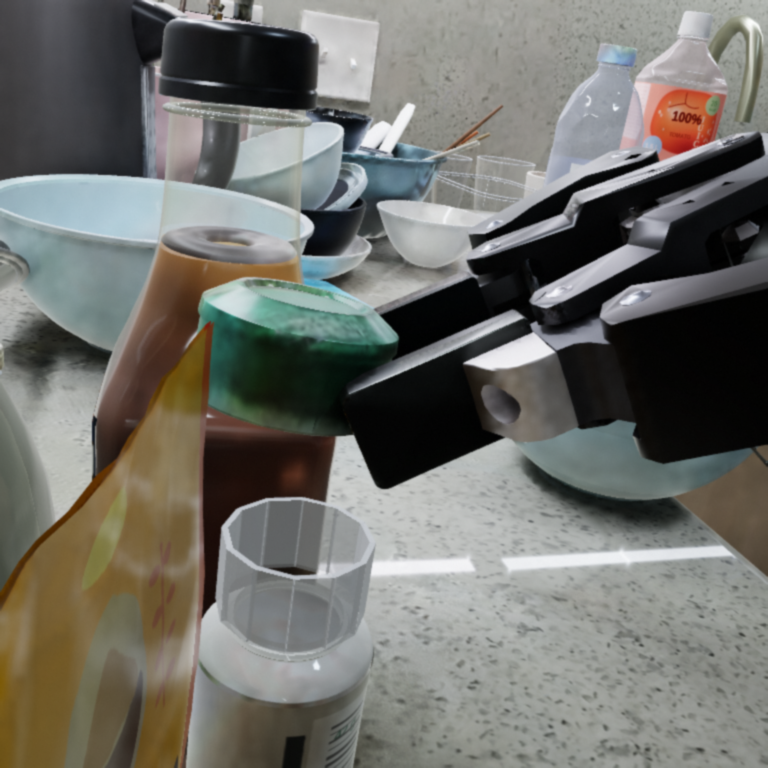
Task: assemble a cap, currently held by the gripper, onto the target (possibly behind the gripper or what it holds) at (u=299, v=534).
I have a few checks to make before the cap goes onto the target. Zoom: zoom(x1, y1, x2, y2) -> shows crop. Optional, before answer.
zoom(70, 220, 500, 650)
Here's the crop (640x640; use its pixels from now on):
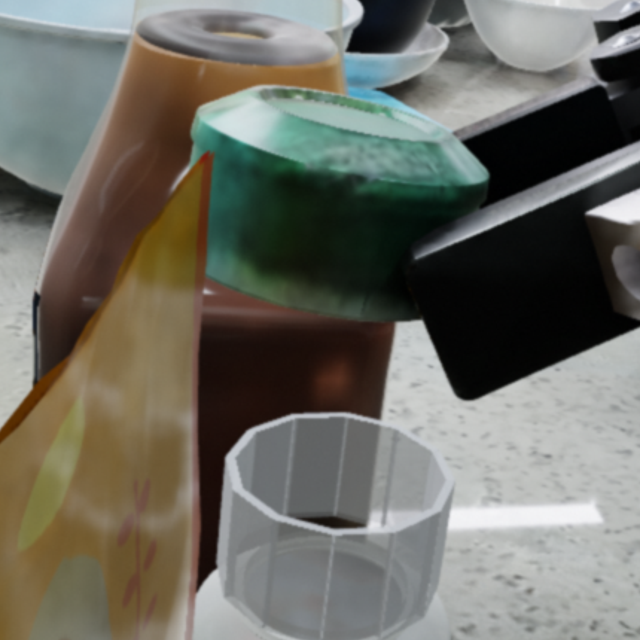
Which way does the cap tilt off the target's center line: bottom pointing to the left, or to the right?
left
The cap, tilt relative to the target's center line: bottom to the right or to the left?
left
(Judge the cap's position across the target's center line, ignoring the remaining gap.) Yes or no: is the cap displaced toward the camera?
No
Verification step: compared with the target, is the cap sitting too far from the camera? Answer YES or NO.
YES
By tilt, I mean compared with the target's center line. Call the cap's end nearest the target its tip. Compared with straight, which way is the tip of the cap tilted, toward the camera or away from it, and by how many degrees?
Toward the camera, 6°
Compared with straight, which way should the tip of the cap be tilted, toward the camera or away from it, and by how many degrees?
Away from the camera, 6°
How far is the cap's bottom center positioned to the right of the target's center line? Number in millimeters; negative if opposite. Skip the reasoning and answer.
-6.7
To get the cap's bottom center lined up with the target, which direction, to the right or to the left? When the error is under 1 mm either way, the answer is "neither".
right
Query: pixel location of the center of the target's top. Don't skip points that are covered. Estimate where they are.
[341, 468]
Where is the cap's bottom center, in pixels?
[317, 272]
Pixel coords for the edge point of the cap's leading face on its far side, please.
[323, 234]
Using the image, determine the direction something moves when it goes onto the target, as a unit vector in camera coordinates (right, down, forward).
[-0.14, 0.92, 0.35]
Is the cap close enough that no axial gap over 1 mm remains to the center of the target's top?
no
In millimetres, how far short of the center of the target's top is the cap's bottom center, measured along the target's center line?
30.1 mm
